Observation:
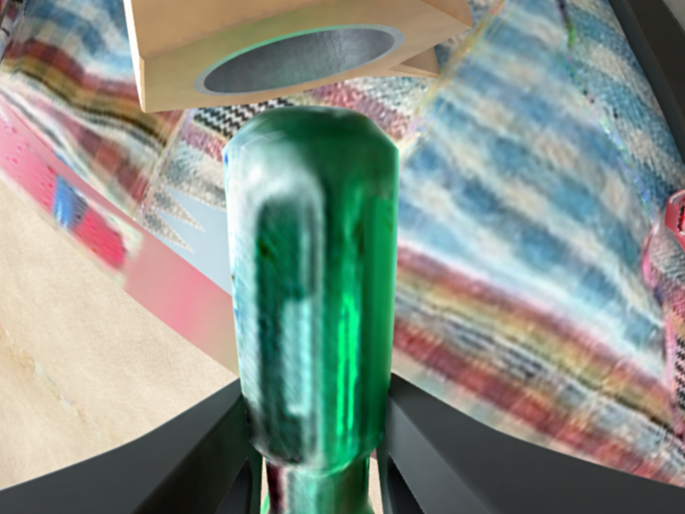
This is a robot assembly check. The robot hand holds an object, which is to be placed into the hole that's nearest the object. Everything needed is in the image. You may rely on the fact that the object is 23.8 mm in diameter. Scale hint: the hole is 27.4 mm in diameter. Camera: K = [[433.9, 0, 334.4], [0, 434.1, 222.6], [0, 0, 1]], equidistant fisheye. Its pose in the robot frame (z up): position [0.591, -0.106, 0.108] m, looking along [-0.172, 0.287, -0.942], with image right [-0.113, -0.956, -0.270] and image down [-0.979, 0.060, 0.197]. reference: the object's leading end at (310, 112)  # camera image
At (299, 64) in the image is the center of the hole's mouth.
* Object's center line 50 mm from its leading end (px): (313, 439)
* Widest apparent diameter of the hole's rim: 196 px
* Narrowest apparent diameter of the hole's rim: 47 px
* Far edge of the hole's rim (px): (303, 82)
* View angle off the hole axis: 76°
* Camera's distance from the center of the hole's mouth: 6.2 cm
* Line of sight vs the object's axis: 82°
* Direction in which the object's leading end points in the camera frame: [0.00, -0.99, -0.12]
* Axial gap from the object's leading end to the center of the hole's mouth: 7 mm
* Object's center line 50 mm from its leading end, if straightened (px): (385, 429)
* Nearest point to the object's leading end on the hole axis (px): (311, 113)
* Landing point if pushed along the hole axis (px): (298, 62)
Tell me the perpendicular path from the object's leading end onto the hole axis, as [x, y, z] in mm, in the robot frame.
[0.0, 0.4, -1.5]
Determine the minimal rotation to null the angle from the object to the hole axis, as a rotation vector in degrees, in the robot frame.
[1, -5, 12]
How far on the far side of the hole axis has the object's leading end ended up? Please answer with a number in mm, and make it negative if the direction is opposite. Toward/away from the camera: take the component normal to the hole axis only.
-2
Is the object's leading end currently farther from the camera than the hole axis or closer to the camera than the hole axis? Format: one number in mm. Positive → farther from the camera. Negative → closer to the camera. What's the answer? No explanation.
-2
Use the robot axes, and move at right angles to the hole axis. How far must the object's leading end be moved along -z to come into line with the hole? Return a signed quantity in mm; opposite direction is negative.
1
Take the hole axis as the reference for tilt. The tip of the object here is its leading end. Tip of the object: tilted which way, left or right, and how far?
13° to the right
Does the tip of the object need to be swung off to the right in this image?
No.
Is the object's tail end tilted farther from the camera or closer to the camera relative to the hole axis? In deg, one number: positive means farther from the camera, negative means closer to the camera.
-1
